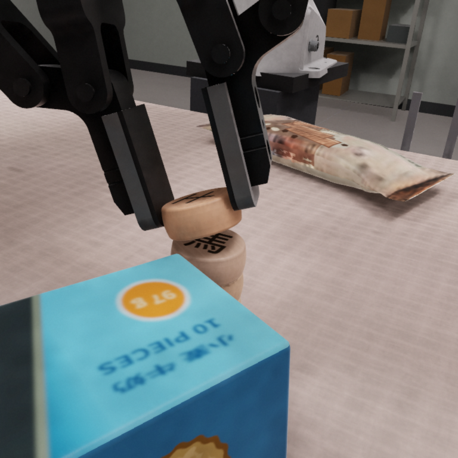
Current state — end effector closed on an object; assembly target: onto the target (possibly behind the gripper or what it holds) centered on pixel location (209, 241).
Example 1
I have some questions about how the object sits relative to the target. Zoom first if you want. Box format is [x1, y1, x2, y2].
[130, 140, 300, 310]
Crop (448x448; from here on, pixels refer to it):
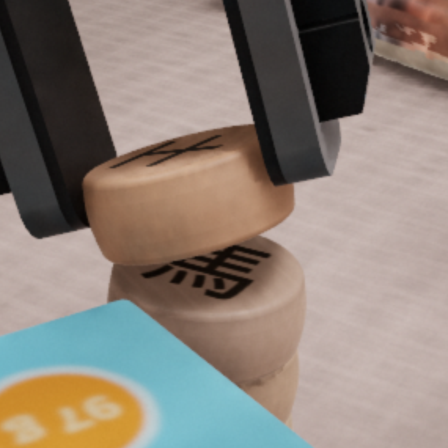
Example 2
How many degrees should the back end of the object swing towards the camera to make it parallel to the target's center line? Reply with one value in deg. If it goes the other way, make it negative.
13
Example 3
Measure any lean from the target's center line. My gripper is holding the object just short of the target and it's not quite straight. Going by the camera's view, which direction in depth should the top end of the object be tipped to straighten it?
Toward the camera
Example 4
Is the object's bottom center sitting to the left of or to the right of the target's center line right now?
Left
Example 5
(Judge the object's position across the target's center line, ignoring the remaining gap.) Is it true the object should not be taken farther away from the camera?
No
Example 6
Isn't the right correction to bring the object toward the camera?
No
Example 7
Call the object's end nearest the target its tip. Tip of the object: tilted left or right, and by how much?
Right by 17°
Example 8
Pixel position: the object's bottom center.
x=200, y=232
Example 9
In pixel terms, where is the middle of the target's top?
x=208, y=266
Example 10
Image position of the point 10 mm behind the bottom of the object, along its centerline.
x=179, y=154
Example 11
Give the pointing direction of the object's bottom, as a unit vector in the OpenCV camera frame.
[0.25, 0.94, 0.23]
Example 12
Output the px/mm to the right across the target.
7.9
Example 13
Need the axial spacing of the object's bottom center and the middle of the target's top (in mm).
5.7 mm
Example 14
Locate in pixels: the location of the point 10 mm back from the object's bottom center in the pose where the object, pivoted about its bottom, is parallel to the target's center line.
x=203, y=157
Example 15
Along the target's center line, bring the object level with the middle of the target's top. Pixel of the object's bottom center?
x=198, y=273
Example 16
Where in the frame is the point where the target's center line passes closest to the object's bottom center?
x=210, y=225
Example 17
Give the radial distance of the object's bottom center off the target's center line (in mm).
2.4 mm
